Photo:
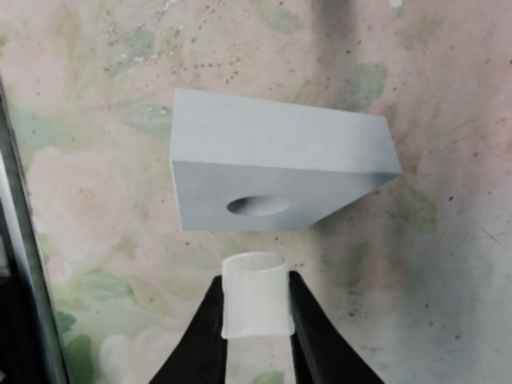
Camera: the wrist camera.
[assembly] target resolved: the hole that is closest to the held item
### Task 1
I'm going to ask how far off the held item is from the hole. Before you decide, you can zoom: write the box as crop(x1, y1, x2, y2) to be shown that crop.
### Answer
crop(130, 110, 390, 370)
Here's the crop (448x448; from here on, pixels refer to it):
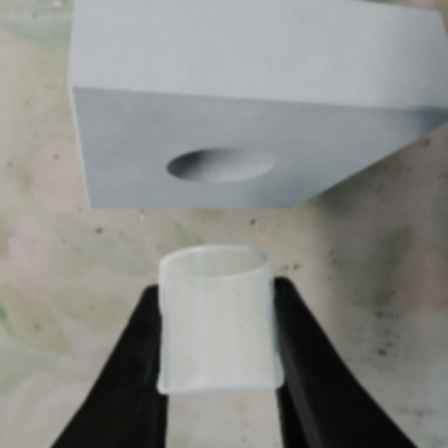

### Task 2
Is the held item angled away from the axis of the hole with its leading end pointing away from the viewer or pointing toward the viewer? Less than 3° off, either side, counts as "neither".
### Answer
away

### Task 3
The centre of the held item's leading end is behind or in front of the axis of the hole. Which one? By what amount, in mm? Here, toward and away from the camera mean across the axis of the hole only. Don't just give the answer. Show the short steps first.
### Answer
Leading end at (215, 262), hole at (221, 166)
Gap along the axis ≈ 24.3 mm
Pushed straight in, it lands at (210, 163)
Its miss has a component of 4.5 px toward the viewer
Scale that way ≈ 1.22 px/mm
Offset = 4.5 / 1.22 = 3.7 mm
So: 3.7 mm in front

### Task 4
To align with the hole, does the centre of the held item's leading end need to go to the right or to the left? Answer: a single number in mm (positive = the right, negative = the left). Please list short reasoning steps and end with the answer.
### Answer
Leading end at (215, 262), hole at (221, 166)
Gap along the axis ≈ 24.3 mm
Pushed straight in, it lands at (210, 163)
Its miss has a component of 11.0 px to the left
Scale that way ≈ 3.88 px/mm
Offset = 11.0 / 3.88 = 2.8 mm
So: 2.8
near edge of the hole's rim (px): (220, 147)
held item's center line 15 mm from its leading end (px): (218, 333)
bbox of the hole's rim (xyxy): [166, 147, 275, 182]
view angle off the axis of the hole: 72°
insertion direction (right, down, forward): [-0.06, -0.93, 0.37]
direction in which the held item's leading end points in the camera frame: [-0.05, -0.84, 0.55]
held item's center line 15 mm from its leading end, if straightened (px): (219, 333)
